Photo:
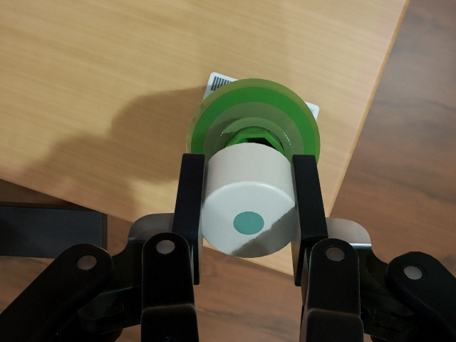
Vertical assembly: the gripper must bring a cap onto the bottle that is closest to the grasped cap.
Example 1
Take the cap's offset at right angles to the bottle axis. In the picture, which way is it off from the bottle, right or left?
left
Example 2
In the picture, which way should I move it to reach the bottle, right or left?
right
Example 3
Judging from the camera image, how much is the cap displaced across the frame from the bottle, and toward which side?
2.0 mm toward the left
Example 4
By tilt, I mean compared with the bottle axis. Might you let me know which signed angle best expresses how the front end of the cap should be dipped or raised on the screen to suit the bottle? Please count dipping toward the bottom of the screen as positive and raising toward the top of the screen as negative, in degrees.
+27°
